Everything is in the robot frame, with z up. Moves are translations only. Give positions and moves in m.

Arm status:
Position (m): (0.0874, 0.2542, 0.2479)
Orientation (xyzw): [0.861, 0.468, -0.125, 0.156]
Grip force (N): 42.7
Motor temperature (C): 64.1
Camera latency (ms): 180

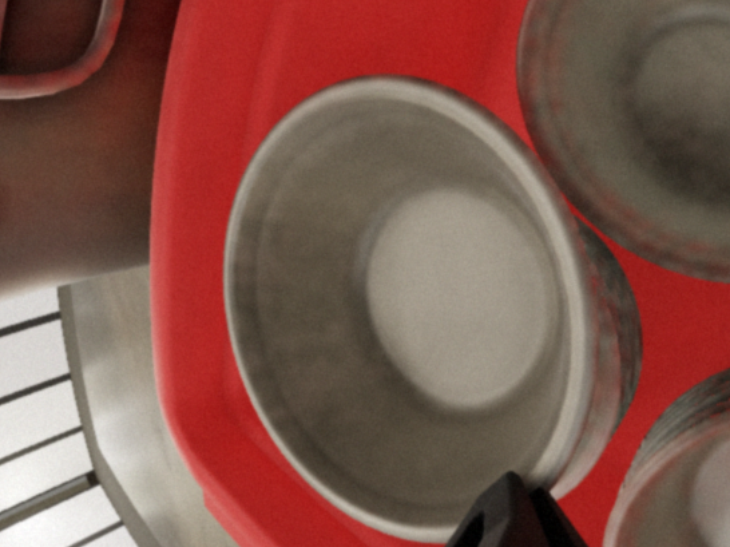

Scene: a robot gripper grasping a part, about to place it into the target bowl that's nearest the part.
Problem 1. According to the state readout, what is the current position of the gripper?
(0.0874, 0.2542, 0.2479)

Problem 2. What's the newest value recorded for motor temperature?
64.1 C

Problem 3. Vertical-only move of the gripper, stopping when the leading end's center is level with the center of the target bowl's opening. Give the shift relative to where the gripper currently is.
(0.0000, 0.0000, -0.0041)
